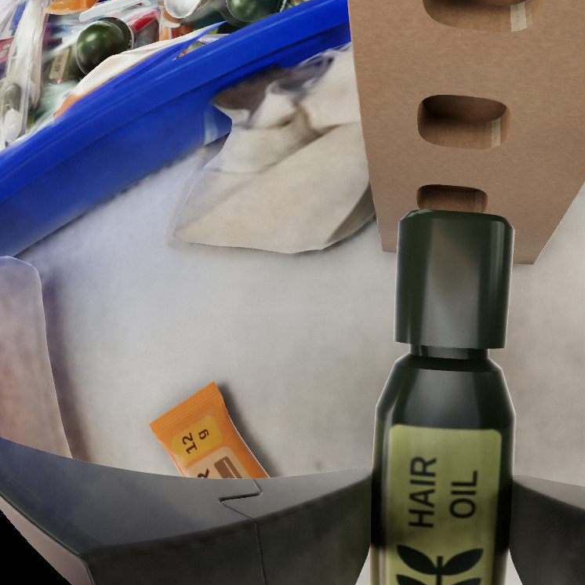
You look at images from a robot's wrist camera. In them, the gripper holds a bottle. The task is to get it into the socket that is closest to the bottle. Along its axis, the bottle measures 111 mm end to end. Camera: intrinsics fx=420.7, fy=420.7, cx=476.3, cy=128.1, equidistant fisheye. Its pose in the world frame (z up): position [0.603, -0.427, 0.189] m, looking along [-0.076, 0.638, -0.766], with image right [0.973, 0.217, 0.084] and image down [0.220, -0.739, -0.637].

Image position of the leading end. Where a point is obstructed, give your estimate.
[456, 221]
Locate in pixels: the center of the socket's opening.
[463, 123]
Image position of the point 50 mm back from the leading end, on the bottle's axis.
[442, 463]
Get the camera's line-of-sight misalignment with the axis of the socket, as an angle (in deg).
50°
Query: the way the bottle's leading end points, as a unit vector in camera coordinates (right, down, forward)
[0.05, -0.90, 0.43]
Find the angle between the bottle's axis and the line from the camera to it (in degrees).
77°
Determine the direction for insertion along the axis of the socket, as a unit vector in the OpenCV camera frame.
[0.04, -0.77, 0.64]
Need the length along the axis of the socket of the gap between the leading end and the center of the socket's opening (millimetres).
36.3 mm
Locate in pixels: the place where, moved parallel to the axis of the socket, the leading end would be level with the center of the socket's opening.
[466, 93]
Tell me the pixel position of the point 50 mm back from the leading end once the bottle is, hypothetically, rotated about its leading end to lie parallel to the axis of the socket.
[440, 478]
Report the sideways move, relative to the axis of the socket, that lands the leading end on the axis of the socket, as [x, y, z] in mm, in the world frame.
[-0.1, 0.0, -12.0]
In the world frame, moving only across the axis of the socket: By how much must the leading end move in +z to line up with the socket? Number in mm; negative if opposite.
-12.0
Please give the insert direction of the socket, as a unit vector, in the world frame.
[-0.18, 0.98, 0.00]
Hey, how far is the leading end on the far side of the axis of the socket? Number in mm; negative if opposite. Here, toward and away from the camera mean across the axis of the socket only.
-12.0
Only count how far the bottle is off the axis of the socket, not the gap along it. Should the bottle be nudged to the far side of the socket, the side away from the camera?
Yes
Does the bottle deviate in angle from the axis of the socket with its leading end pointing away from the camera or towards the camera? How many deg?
Towards, 14°
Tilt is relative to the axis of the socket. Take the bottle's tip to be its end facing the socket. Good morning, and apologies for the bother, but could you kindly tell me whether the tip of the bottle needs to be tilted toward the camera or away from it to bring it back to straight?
Away
